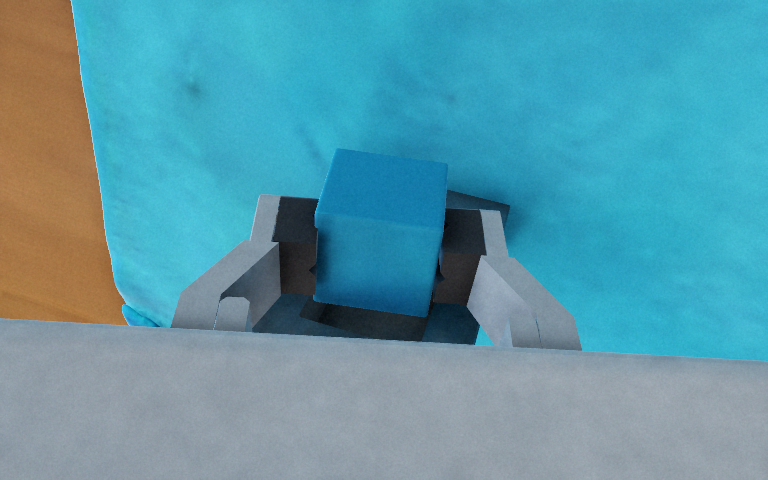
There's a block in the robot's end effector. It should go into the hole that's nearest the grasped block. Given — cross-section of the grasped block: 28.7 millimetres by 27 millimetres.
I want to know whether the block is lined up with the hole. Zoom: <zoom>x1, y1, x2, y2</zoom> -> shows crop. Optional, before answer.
<zoom>250, 120, 500, 370</zoom>
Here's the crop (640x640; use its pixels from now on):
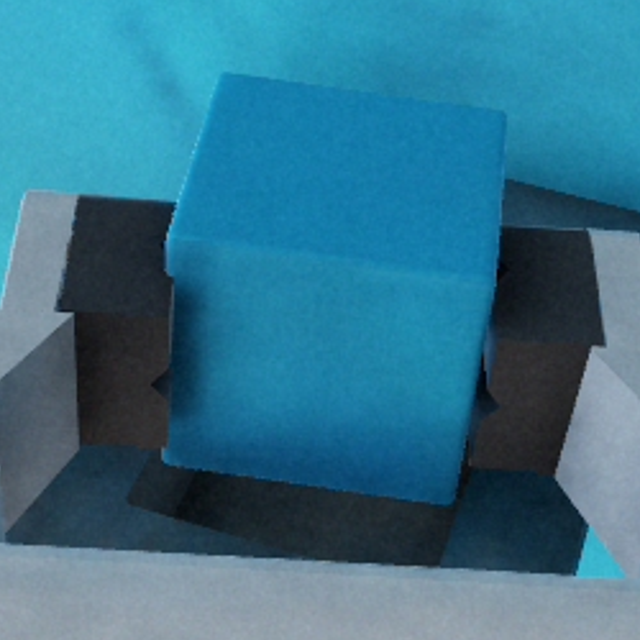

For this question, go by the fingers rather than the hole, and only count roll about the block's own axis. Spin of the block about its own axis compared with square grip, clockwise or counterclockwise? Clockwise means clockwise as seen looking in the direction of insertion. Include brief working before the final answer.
Across its leading end, its midline runs from [185, 373] to [461, 413]
Square in the fingers, that would run from [183, 384] to [462, 401]
So it's rolled about 7° clockwise
Answer: clockwise

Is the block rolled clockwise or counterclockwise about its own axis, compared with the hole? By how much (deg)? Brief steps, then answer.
Across its leading end, its midline runs from [185, 373] to [461, 413]
Matched to the hole, that would run from [192, 357] to [458, 430]
So it's rolled about 10° counterclockwise
Answer: 10° counterclockwise

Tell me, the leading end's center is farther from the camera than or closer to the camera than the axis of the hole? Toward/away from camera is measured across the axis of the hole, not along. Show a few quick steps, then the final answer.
Leading end at [323, 393], hole at [319, 446]
Gap along the axis ≈ 5.7 mm
Pushed straight in, it lands at [318, 432]
Its miss has a component of 13.1 px farther from the camera
Scale that way ≈ 6.76 px/mm
Offset = 13.1 / 6.76 = 1.9 mm
Answer: farther

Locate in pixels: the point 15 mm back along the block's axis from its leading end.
[335, 282]

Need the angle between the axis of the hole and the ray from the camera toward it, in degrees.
45

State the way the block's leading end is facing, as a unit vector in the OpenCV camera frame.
[-0.09, 0.75, 0.66]

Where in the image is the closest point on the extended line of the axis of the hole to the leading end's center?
[324, 406]

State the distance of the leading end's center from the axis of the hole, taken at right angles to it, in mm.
2.0
